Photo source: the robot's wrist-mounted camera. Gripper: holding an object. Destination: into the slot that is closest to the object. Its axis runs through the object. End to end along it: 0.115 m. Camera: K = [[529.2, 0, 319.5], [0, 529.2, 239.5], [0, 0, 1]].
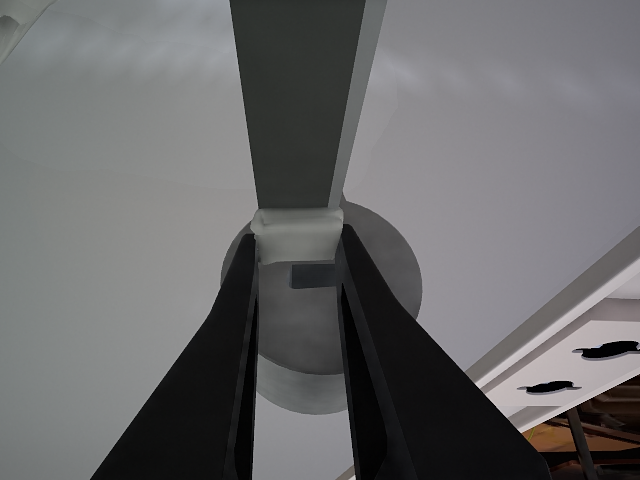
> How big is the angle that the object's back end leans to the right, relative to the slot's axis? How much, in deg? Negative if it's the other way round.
1

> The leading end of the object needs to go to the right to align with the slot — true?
Yes

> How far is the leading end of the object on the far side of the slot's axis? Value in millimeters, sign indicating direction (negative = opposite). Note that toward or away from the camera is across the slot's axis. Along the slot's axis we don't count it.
-12.9

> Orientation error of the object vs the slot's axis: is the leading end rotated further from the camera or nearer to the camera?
Further

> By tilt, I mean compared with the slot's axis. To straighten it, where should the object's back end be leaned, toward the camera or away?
It should be leaned away from the camera.
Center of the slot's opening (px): [322, 276]
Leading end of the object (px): [297, 254]
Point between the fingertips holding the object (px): [296, 242]
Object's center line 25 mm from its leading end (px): [299, 222]
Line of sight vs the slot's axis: 30 degrees
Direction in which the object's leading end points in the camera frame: [-0.06, 0.32, 0.94]
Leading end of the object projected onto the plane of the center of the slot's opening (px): [295, 307]
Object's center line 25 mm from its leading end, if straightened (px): [299, 199]
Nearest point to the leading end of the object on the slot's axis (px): [329, 219]
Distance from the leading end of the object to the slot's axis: 15.4 mm
